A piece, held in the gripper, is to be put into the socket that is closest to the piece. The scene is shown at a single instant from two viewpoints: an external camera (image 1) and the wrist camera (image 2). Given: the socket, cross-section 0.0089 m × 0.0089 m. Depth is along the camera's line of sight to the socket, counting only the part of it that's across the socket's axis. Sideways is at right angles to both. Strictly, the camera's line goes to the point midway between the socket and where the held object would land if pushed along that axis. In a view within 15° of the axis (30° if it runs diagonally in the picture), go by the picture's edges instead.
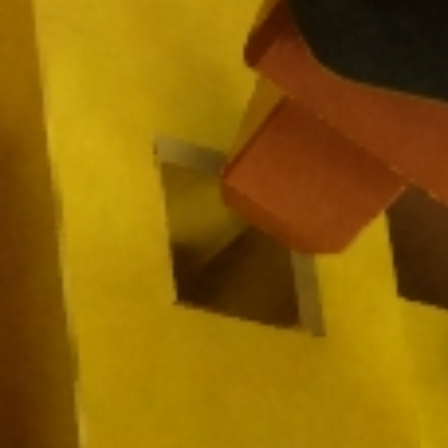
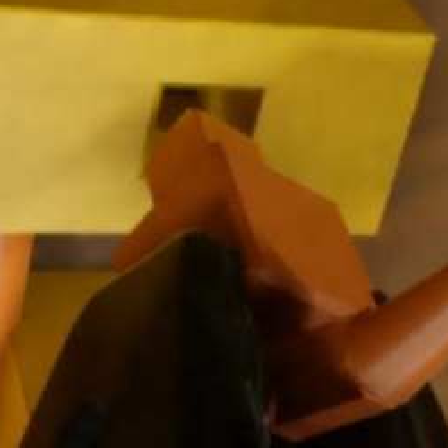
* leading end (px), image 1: (273, 197)
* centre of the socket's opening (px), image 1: (240, 237)
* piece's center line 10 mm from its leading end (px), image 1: (363, 93)
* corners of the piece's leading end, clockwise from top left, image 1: (239, 123), (336, 188), (307, 272), (207, 206)
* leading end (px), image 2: (194, 137)
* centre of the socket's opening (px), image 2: (201, 133)
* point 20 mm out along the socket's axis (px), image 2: (260, 255)
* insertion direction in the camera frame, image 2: [-0.31, -0.52, 0.79]
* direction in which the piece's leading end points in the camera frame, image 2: [-0.26, -0.60, 0.76]
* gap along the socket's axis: 2.4 mm
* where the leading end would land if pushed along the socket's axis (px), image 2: (188, 124)
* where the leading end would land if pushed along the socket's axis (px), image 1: (250, 218)

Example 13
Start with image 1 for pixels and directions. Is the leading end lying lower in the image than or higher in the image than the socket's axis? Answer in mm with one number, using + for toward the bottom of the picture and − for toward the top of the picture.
-0.4

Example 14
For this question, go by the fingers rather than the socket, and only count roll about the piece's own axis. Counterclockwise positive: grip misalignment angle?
-6°

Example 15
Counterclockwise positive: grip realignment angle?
+6°

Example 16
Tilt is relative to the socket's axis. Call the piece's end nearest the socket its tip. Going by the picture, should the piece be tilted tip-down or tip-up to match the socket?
tip-up

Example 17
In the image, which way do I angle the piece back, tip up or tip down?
Tip up

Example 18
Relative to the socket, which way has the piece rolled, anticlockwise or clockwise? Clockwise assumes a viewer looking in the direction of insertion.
clockwise

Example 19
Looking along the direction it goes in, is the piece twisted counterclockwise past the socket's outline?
No.

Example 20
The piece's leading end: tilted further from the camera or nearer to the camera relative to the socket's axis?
further

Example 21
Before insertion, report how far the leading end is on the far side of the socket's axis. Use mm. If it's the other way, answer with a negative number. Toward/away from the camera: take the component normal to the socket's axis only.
1.7
